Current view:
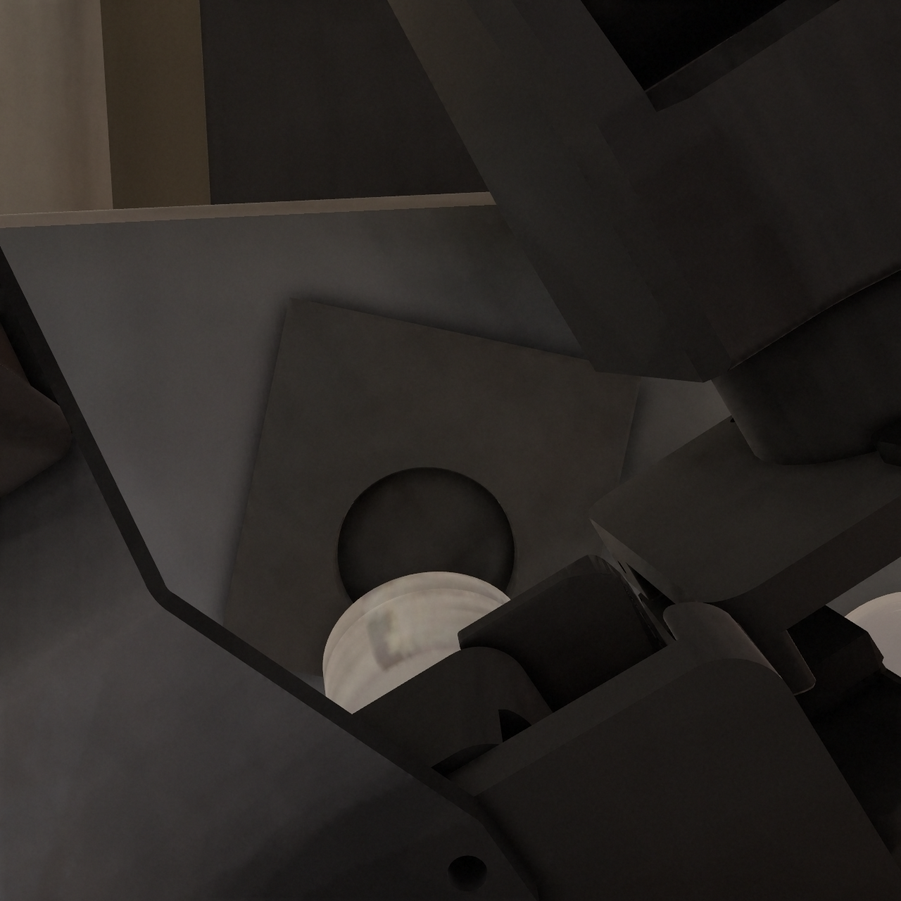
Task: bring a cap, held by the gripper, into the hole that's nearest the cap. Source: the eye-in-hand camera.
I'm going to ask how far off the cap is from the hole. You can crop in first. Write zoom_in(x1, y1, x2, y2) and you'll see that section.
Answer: zoom_in(210, 370, 690, 850)
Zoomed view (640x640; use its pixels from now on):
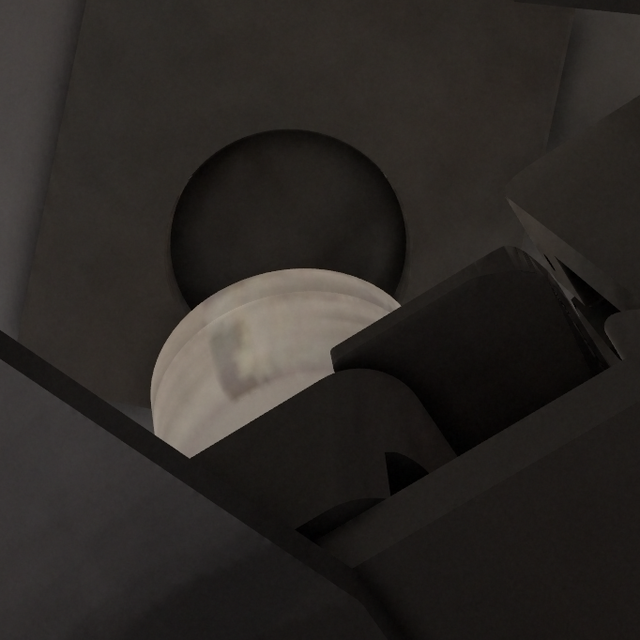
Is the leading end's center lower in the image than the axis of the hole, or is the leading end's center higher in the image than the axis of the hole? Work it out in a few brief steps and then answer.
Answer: Leading end at (289, 380), hole at (288, 252)
Gap along the axis ≈ 27.8 mm
Pushed straight in, it lands at (288, 342)
Its miss has a component of 89.4 px toward the bottom of the picture
Scale that way ≈ 5.75 px/mm
Offset = 89.4 / 5.75 = 15.5 mm
So: lower
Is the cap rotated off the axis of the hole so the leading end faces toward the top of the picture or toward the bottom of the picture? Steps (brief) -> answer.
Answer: Leading end at (289, 380)
10 mm back along its center line: (299, 423)
If it were straight, that would be at (289, 397)
The difference has a component of 28.4 px toward the bottom of the picture
At about 6.89 px/mm, that's 28.4 / 6.89 = 4.1 mm
Its tail end leans asin(4.1 / 10) = 24° that way, so its leading end points toward the top of the picture
So: up
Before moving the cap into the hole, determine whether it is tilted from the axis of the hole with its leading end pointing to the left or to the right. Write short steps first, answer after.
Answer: Leading end at (289, 380)
10 mm back along its center line: (299, 423)
If it were straight, that would be at (289, 397)
The difference has a component of 9.7 px to the right
At about 6.93 px/mm, that's 9.7 / 6.93 = 1.4 mm
Its tail end leans asin(1.4 / 10) = 8° that way, so its leading end points to the left
So: left
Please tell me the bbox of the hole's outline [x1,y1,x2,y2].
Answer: [164, 129, 412, 375]
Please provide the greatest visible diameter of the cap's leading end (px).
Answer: 277 px
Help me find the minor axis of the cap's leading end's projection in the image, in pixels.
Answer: 218 px
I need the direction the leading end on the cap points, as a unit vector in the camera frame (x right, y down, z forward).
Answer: [-0.17, -0.43, 0.89]
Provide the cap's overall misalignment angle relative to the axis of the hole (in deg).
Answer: 26°
